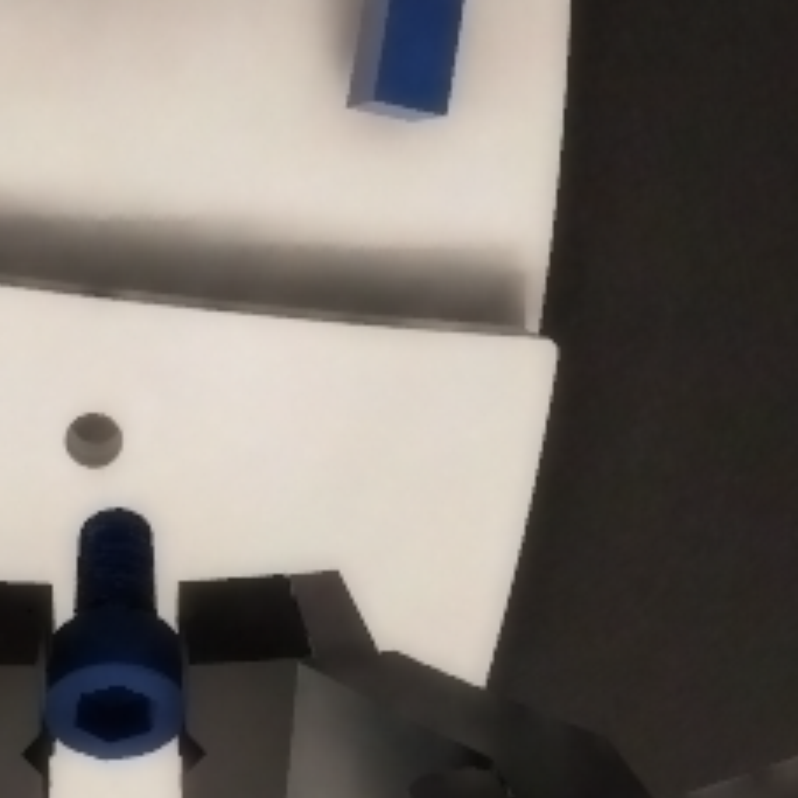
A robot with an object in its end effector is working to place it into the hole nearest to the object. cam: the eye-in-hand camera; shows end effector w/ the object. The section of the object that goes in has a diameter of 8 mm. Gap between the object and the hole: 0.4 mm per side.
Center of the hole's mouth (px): (93, 440)
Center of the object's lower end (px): (115, 534)
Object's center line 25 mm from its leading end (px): (115, 689)
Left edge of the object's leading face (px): (78, 533)
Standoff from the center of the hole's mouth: 47 mm
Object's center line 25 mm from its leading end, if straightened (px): (115, 639)
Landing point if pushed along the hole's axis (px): (116, 424)
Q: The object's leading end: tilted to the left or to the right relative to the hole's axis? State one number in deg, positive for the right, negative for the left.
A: -1
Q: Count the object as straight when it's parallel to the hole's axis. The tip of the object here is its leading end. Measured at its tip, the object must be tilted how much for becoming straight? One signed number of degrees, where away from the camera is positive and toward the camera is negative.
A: +13°
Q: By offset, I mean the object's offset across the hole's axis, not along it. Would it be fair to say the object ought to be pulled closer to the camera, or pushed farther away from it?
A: pushed
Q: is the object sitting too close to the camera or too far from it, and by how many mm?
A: too close to the camera, 3 mm
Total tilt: 13 degrees
